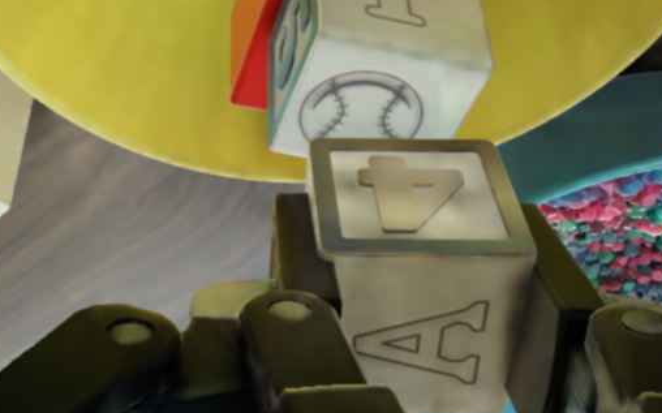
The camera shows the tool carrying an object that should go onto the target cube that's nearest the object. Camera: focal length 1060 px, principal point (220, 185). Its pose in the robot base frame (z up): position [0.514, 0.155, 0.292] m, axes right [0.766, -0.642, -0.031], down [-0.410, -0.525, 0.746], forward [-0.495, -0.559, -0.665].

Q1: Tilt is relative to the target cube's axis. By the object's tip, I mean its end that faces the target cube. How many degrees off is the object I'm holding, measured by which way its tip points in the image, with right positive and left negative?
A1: -4°
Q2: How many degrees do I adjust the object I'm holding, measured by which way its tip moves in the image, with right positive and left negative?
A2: 4°
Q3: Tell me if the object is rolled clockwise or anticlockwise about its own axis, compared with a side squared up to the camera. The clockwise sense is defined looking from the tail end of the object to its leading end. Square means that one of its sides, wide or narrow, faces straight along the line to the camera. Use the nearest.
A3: Clockwise
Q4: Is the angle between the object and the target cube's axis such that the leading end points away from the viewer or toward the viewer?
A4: Away
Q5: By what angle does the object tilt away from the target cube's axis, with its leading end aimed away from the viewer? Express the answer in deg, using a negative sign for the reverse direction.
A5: 16
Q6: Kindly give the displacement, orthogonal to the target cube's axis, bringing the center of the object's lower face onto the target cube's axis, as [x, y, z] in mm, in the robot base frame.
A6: [3.0, 7.2, 0.0]
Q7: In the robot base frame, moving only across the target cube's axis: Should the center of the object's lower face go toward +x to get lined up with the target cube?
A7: Yes
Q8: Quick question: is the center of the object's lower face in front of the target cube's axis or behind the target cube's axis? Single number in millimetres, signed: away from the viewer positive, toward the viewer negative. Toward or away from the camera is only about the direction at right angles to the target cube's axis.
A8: 8
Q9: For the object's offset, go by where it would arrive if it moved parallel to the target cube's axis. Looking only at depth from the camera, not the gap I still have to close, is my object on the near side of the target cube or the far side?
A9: It's on the far side.
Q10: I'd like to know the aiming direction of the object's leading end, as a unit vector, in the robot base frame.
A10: [-0.19, -0.20, -0.96]
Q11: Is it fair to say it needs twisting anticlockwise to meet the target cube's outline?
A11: No
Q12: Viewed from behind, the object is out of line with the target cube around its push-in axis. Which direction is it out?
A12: Counterclockwise
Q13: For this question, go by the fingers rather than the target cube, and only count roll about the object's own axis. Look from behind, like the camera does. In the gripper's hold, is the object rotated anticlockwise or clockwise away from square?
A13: It's rotated anticlockwise by 3 degrees.
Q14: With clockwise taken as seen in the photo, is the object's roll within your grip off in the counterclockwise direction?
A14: Yes
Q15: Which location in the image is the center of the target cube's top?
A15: (376, 113)
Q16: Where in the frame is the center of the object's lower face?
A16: (392, 216)
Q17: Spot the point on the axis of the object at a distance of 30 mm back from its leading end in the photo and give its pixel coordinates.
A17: (420, 335)
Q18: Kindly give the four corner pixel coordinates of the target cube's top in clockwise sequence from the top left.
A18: (317, 29), (497, 68), (427, 185), (266, 154)
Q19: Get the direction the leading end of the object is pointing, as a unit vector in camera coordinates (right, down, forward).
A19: [0.01, -0.53, 0.85]
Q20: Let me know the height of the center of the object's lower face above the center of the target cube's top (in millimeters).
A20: 17 mm
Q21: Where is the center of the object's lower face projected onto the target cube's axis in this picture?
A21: (383, 186)
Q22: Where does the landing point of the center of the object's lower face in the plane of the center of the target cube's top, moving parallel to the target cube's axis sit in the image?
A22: (385, 144)
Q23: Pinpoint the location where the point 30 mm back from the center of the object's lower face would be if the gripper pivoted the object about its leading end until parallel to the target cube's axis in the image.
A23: (408, 374)
